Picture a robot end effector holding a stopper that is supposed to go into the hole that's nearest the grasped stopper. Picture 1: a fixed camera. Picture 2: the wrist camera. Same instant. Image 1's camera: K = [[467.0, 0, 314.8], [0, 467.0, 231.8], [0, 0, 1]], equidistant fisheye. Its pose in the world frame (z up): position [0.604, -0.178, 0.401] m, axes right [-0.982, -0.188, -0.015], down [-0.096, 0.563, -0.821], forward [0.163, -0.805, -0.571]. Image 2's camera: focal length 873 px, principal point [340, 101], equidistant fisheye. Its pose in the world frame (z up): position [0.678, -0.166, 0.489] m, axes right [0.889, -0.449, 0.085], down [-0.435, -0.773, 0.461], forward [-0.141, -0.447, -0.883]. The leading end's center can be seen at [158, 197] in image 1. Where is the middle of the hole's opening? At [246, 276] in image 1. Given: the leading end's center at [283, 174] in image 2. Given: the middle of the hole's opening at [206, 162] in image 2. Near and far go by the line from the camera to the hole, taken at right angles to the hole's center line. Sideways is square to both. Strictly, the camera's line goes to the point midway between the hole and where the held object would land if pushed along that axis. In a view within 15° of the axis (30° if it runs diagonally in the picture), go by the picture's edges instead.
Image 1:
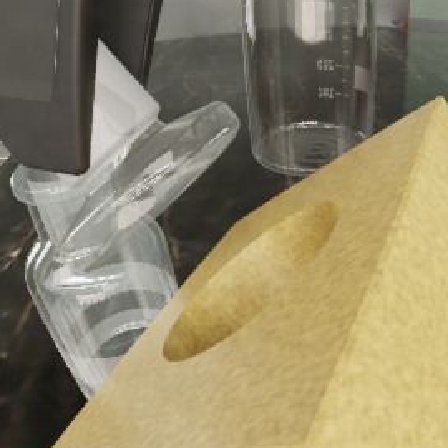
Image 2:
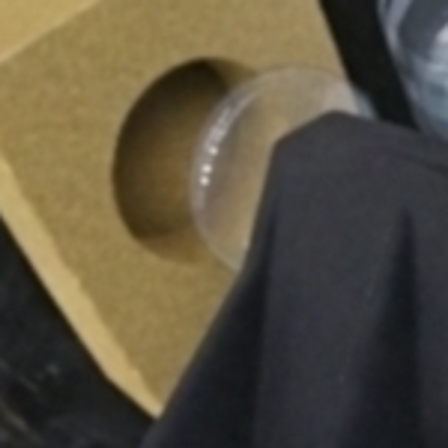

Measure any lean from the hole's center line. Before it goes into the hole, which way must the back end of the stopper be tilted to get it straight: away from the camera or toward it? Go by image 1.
The back end must be tilted 6.2° away from the camera.
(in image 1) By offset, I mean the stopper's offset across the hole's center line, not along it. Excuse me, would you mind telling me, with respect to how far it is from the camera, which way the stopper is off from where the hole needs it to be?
Too far from the camera
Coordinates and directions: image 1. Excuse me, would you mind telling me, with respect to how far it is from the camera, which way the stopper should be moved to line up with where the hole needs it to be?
Nearer the camera
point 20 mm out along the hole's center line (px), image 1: [169, 187]
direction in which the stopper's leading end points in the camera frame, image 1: [0.59, 0.72, 0.37]
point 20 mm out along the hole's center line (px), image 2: [270, 187]
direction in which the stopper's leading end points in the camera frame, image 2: [-0.59, -0.11, 0.80]
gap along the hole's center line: 1.99 cm
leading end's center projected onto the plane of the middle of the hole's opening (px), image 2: [218, 150]
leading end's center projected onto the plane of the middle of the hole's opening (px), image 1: [233, 283]
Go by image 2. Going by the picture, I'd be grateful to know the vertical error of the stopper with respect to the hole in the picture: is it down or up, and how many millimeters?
Up, 2.9 mm
